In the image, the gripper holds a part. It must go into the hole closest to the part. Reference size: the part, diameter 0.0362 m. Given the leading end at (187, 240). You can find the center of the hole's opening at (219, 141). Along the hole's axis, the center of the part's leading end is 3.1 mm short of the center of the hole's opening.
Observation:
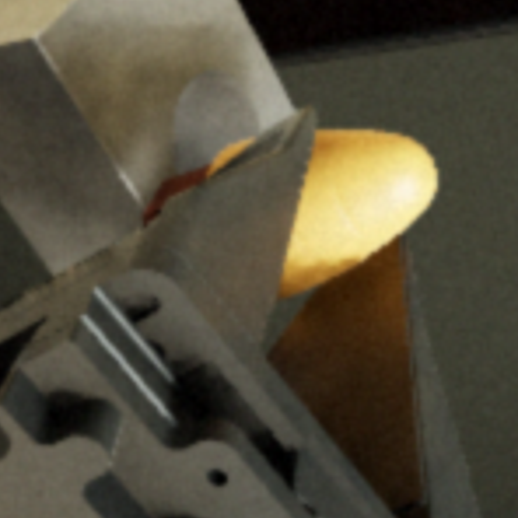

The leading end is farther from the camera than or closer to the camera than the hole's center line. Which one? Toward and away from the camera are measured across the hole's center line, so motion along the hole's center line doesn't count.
Closer
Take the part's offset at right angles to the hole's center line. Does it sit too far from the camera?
No.
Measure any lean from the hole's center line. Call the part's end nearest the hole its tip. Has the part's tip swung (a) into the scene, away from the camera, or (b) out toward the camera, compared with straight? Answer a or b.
a
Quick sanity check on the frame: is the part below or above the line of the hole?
Below
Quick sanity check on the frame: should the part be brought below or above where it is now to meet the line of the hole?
Above
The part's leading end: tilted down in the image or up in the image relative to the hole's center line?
Down
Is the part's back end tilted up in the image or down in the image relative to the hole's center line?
Up
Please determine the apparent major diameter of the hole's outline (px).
146
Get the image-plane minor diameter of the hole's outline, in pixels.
89
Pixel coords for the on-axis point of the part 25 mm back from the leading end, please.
(262, 217)
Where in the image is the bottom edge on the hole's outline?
(222, 215)
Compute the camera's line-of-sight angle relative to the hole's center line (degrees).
52
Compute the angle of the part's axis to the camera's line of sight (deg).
46
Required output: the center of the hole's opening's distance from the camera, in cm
23.4 cm
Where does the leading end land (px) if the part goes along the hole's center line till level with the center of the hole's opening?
(177, 240)
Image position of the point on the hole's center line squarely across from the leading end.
(228, 140)
